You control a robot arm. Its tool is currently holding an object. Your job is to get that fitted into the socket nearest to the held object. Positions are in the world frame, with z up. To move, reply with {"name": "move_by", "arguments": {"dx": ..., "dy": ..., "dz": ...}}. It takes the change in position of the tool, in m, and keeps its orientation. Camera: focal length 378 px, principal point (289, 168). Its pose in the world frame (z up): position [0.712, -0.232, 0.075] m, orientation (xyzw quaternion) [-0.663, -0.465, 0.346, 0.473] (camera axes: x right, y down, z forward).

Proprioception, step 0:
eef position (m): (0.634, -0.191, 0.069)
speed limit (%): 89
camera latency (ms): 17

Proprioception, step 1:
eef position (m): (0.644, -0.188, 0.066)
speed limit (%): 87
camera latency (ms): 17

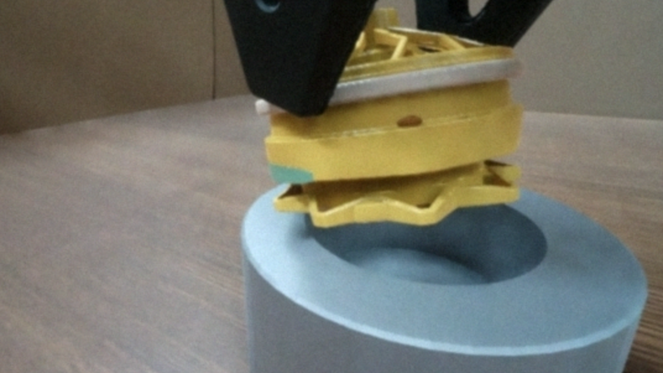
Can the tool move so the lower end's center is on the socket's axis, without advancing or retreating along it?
{"name": "move_by", "arguments": {"dx": -0.002, "dy": 0.009, "dz": 0.000}}
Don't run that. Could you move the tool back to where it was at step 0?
{"name": "move_by", "arguments": {"dx": -0.010, "dy": -0.003, "dz": 0.003}}
